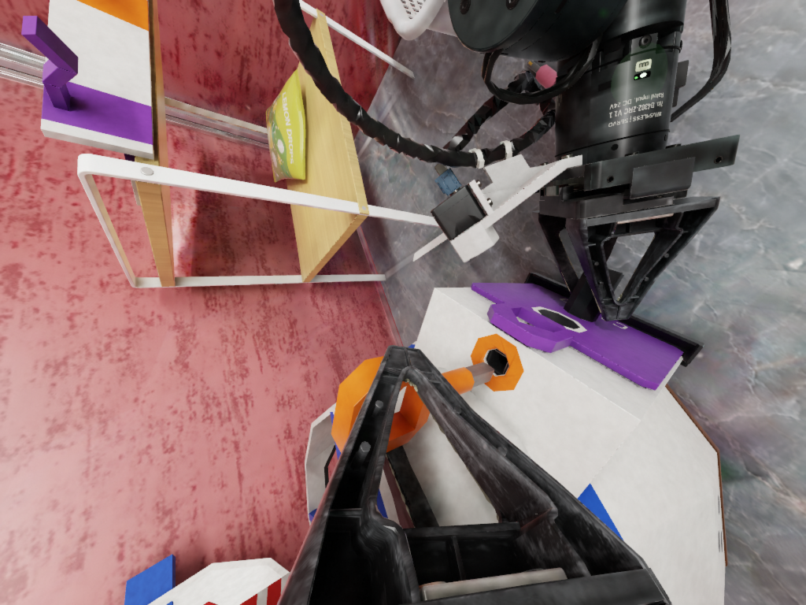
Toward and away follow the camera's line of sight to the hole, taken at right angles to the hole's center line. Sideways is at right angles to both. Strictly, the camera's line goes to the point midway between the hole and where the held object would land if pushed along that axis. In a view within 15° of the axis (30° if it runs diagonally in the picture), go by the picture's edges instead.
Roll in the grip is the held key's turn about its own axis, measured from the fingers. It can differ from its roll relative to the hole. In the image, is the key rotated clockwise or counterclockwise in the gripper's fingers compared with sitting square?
counterclockwise
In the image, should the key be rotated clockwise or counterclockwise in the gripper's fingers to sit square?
clockwise
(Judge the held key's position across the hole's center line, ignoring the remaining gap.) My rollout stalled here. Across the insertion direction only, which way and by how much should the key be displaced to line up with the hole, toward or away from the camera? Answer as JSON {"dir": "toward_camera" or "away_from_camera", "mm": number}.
{"dir": "toward_camera", "mm": 3}
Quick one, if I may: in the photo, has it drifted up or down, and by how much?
Down, 3 mm
